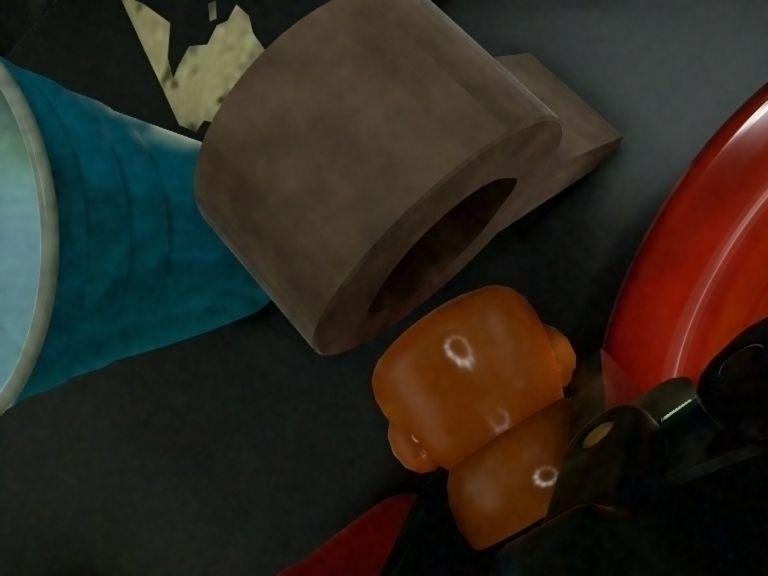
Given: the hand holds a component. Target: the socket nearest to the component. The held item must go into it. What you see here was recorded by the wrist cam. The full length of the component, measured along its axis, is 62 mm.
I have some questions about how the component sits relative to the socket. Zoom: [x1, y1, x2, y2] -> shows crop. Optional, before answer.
[220, 116, 680, 576]
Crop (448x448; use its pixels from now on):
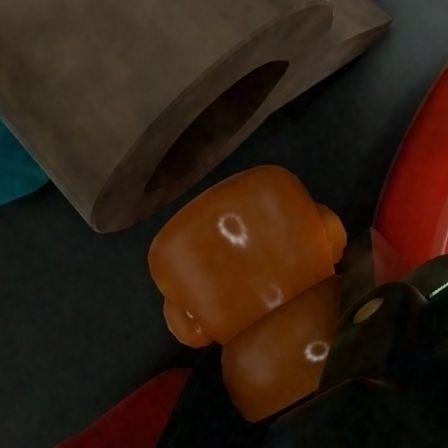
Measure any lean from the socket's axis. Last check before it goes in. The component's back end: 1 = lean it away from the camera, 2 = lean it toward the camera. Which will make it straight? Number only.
1
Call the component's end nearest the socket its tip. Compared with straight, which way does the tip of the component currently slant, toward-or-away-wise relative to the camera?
Away from the camera
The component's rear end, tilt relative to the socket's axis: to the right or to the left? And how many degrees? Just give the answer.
Left, 8°
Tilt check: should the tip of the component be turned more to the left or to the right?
left
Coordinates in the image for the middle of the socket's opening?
[216, 128]
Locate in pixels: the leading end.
[208, 206]
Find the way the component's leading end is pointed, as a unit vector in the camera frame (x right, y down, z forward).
[-0.51, -0.78, 0.36]
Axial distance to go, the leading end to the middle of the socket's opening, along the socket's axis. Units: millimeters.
11 mm
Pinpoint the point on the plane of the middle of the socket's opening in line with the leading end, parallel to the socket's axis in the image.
[173, 167]
